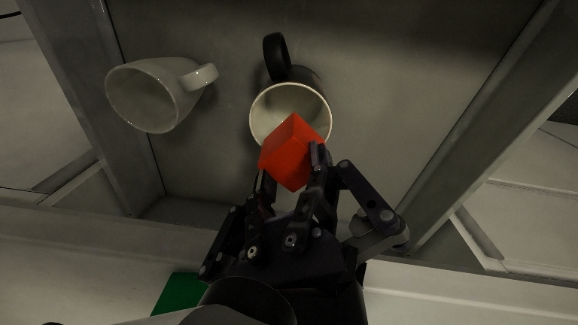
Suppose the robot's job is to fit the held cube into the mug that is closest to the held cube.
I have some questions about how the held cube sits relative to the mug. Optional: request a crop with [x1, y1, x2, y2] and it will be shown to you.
[210, 40, 370, 200]
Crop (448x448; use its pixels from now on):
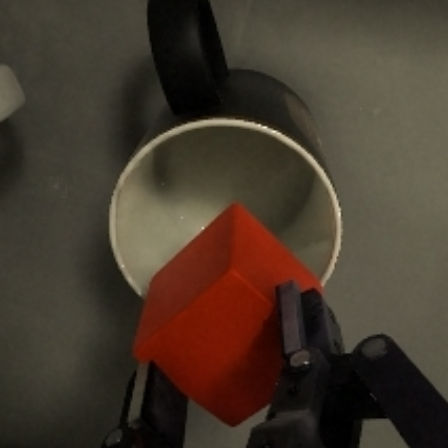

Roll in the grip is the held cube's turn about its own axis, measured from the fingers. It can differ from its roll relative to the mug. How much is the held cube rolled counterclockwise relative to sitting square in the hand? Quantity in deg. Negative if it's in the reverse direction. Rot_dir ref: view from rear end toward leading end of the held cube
14

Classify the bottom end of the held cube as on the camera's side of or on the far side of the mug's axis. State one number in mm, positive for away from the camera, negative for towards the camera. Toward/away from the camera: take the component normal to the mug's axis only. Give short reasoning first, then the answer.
Leading end at (236, 279), mug at (223, 239)
Gap along the axis ≈ 1.7 mm
Pushed straight in, it lands at (236, 277)
Its miss has a component of 36.8 px away from the camera
Scale that way ≈ 2.25 px/mm
Offset = 36.8 / 2.25 = 16.4 mm
=> 16.4

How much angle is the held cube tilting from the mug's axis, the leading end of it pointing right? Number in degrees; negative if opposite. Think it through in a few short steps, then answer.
Leading end at (236, 279)
30 mm back along its center line: (234, 324)
If it were straight, that would be at (232, 321)
The difference has a component of 2.6 px right
At about 2.77 px/mm, that's 2.6 / 2.77 = 0.9 mm
Its rear end leans asin(0.9 / 30) = 2° that way, so its leading end points left
=> -2
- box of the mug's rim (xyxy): [114, 126, 335, 328]
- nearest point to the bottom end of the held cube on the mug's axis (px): (223, 241)
